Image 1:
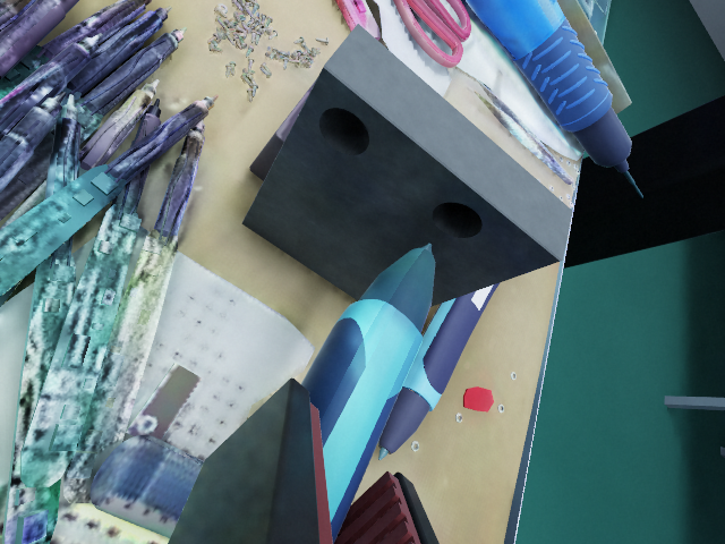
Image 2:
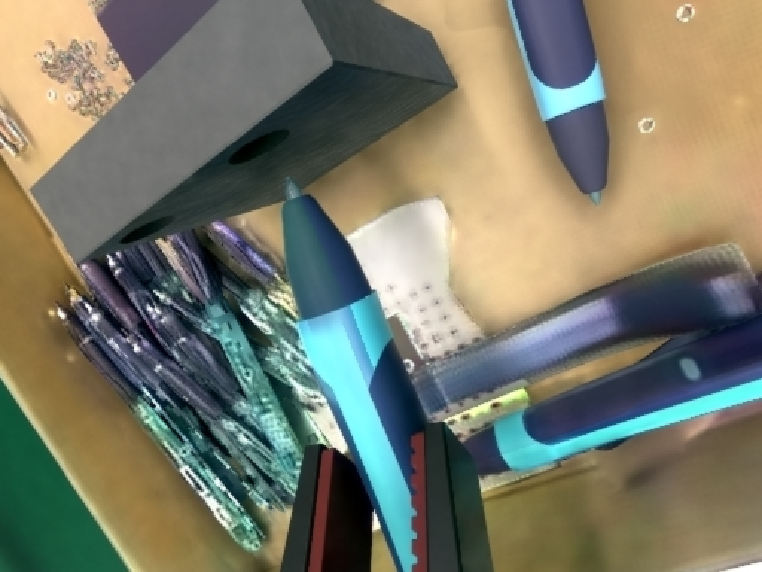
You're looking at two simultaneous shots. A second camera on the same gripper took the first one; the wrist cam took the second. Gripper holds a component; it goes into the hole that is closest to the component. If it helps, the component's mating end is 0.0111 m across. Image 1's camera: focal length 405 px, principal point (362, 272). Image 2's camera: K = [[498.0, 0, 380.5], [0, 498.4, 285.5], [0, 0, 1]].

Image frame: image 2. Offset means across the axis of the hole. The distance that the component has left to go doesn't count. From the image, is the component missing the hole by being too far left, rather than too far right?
No
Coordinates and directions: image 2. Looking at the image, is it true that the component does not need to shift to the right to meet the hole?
Yes
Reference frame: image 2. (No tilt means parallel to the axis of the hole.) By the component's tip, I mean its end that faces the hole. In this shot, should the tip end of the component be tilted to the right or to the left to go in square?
It should be tilted to the left.
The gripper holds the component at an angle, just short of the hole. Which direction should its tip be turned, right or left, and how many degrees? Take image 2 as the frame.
Left, 10 degrees
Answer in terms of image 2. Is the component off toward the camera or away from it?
away
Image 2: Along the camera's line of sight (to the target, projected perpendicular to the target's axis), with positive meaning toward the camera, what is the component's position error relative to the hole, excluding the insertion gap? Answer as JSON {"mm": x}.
{"mm": -7}
